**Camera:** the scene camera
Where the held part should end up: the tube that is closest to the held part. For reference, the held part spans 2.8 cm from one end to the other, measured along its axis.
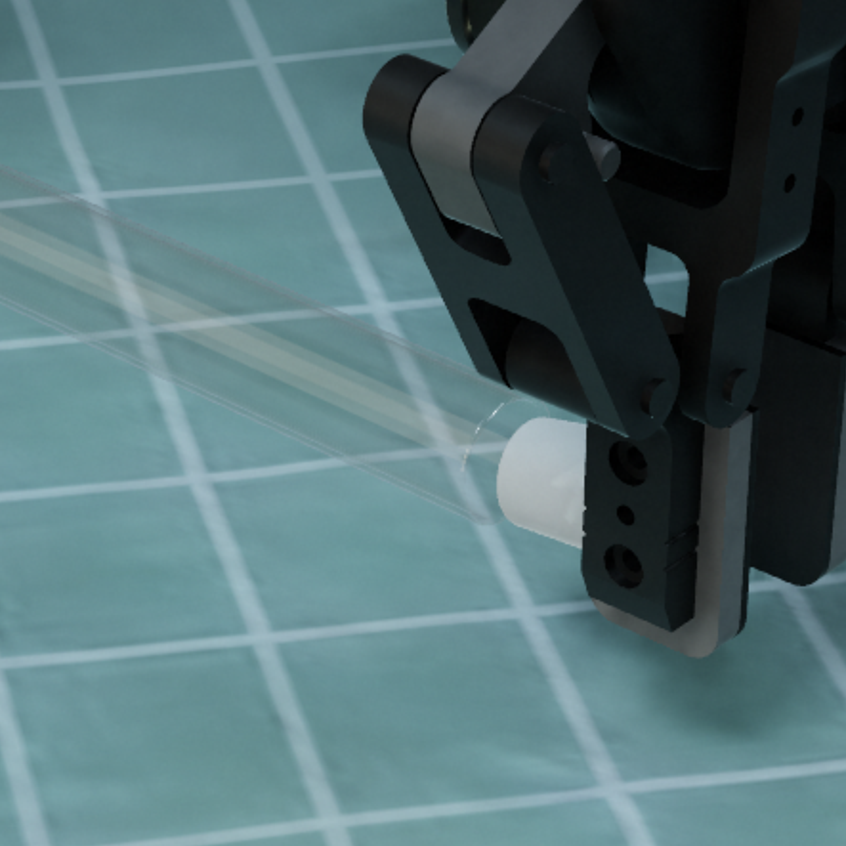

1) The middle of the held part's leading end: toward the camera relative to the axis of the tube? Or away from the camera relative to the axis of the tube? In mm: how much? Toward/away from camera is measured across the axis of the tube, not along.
away, 2.9 mm
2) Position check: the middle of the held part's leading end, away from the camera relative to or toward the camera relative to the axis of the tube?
away
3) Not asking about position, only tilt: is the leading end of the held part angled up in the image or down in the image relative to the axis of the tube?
down
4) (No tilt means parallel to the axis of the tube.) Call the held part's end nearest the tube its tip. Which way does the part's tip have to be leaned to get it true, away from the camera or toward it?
Toward
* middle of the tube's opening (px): (507, 460)
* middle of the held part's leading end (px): (529, 471)
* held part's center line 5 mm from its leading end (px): (557, 478)
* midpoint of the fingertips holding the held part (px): (721, 546)
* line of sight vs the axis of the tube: 56 deg
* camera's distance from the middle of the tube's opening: 65.2 cm
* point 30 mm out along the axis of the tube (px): (674, 535)
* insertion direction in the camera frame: [-0.73, -0.35, 0.58]
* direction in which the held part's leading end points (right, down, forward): [-0.74, -0.22, 0.63]
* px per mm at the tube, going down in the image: 7.1
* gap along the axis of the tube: 2.2 mm
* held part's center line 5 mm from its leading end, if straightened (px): (557, 483)
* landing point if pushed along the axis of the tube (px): (518, 465)
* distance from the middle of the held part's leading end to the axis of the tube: 2.9 mm
